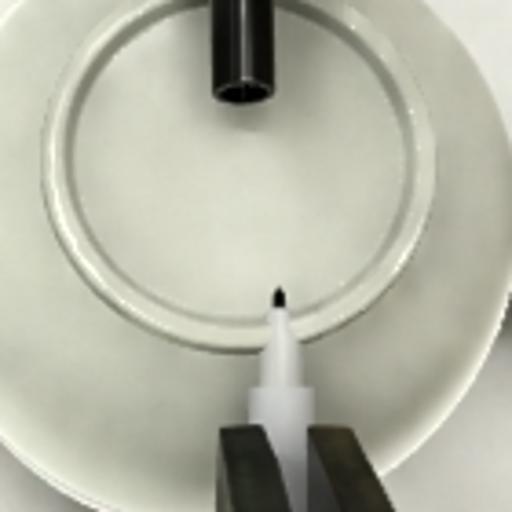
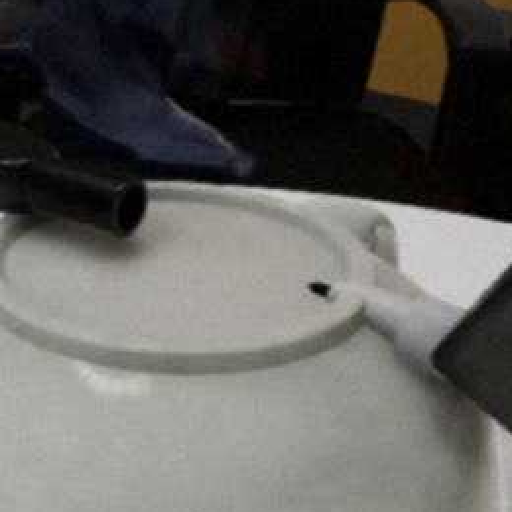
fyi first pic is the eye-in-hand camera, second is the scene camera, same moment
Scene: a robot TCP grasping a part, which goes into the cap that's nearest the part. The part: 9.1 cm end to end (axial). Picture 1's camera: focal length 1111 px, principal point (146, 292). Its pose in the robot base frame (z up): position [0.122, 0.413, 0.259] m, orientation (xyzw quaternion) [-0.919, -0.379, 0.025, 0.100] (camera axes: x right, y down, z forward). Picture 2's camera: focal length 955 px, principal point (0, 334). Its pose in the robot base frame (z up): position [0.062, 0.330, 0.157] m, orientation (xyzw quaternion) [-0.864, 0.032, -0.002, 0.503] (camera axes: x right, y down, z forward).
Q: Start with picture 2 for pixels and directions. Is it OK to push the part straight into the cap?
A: Not yet. Swing the part's tail end 5.2° toward the top of the picture and 2.7° nearer to the camera, pivoting on its leading end. Shift the part 0.34 cm toward the top of the picture and 0.80 cm nearer to the camera. Then slide it straight in.
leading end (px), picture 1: (278, 284)
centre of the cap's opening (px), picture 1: (243, 93)
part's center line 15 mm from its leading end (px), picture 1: (280, 380)
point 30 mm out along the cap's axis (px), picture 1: (248, 282)
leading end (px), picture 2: (306, 283)
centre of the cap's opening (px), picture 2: (130, 208)
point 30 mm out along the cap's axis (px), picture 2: (302, 258)
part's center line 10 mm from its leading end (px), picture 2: (369, 309)
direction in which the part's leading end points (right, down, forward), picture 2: [-0.75, -0.40, 0.53]
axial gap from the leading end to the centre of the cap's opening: 2.89 cm
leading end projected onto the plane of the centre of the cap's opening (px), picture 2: (147, 235)
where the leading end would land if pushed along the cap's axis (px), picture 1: (273, 109)
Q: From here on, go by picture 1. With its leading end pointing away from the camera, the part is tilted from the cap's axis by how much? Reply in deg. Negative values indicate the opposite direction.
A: -5.8
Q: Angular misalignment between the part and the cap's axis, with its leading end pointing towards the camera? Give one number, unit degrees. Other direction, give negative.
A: 5.8
